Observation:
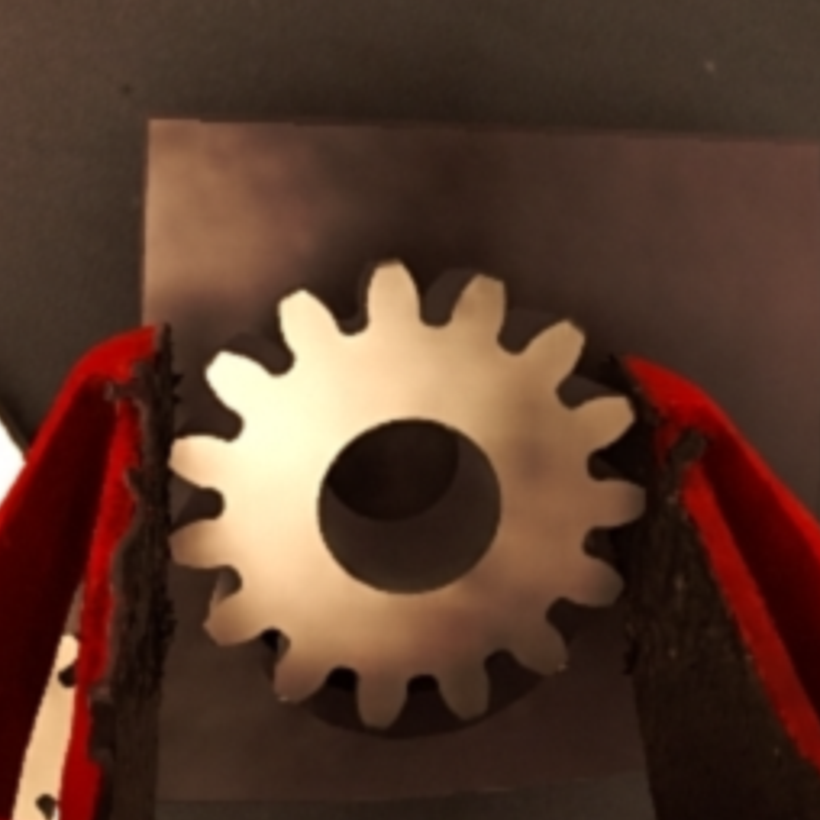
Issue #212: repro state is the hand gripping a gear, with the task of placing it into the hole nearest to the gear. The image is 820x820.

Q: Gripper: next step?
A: Swing the gear's tail end 6° to the right, pivoting on its leading end. Move the gear 6 mm to the right and 18 mm toward the bottom of the picture. Then push it straight in.

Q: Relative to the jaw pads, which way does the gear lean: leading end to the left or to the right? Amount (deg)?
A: 0°

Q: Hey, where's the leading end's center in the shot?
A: (390, 454)

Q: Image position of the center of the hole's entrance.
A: (420, 574)

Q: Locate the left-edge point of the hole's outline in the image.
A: (233, 580)

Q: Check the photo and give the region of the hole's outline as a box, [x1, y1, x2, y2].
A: [236, 394, 594, 737]

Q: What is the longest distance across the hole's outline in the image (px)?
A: 365 px

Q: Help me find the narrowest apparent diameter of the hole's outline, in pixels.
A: 335 px

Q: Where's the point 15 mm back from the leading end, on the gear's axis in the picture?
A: (400, 482)

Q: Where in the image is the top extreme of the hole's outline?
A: (422, 393)

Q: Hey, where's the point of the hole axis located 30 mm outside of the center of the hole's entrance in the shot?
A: (482, 654)

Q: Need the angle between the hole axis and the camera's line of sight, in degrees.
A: 20°

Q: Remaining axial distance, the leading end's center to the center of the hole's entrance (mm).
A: 14 mm

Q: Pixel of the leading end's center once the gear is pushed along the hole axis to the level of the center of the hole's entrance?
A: (370, 436)

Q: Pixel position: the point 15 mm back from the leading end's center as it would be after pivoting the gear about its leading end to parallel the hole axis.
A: (418, 479)
